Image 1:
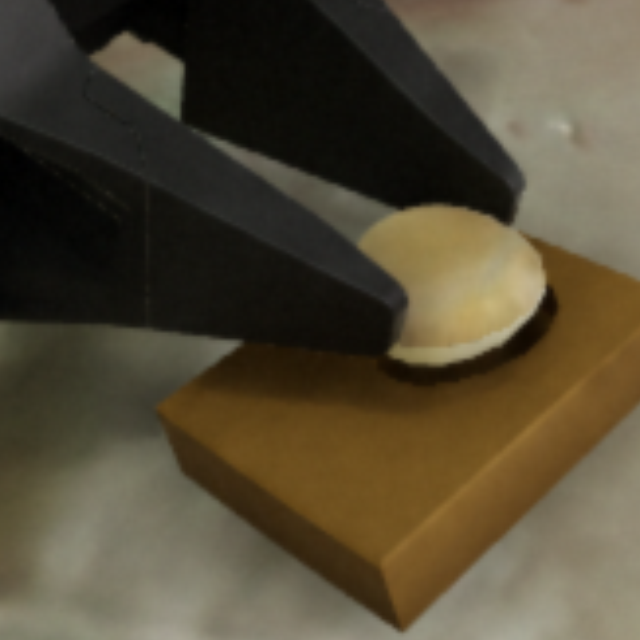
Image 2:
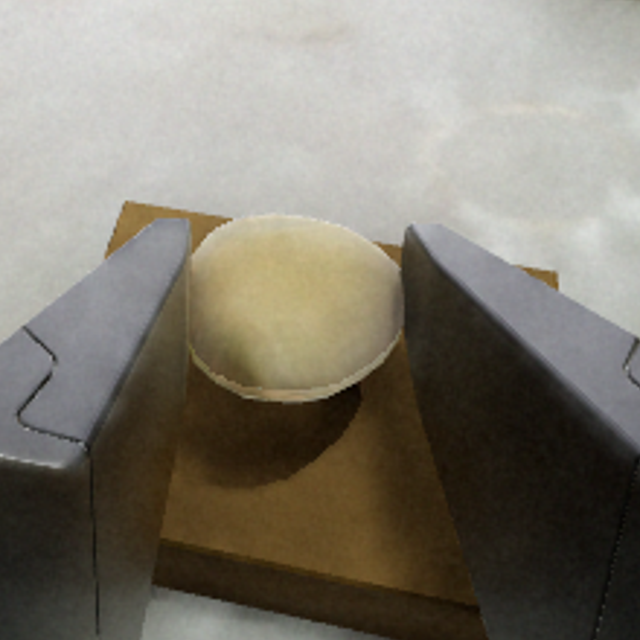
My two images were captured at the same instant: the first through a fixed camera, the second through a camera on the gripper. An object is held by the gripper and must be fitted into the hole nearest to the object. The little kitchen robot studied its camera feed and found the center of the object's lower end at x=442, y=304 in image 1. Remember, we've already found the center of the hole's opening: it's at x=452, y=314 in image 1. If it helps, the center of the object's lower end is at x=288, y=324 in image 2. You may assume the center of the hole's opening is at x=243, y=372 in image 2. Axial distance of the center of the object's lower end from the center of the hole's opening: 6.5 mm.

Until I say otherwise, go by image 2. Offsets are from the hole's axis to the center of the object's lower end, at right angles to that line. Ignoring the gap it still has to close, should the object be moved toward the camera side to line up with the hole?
Yes
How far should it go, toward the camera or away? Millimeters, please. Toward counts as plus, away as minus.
+3.4 mm
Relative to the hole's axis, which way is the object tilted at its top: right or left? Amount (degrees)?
left, 1°
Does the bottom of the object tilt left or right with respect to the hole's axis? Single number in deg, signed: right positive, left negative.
+1
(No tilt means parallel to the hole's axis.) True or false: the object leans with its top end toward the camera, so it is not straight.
False
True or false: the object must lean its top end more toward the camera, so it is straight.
True
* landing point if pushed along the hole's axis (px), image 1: x=448, y=340
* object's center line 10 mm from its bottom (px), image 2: x=293, y=266
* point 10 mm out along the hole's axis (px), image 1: x=443, y=258
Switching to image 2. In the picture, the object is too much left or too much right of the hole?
Too much right
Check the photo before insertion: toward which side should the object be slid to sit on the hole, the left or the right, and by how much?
The left, 5.1 mm
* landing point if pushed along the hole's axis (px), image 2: x=285, y=353
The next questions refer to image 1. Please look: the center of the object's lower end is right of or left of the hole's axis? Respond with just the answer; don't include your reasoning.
left
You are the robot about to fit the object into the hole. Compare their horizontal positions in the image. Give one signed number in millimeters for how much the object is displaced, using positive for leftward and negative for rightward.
+1.1 mm
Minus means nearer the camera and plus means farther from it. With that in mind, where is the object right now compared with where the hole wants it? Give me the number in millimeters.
-6.1 mm
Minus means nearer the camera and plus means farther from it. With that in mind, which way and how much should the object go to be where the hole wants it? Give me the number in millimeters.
+6.1 mm
